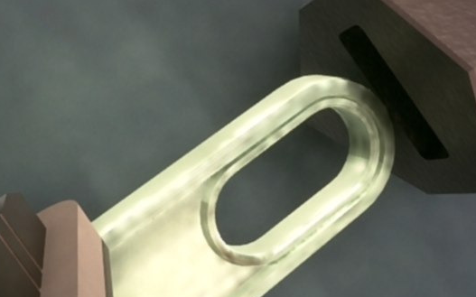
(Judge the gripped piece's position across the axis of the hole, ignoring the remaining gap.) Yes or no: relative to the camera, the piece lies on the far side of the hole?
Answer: Yes
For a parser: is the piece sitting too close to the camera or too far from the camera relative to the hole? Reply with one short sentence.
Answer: It is too far from the camera.
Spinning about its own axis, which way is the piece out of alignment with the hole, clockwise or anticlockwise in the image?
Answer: It's out clockwise.
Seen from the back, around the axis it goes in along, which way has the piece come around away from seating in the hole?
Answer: Clockwise
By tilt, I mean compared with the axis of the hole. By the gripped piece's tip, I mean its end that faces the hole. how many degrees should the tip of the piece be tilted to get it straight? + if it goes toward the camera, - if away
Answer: +2°
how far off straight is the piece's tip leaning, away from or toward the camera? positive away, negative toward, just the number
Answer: +2°
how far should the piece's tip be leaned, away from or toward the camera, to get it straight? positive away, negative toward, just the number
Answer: -2°
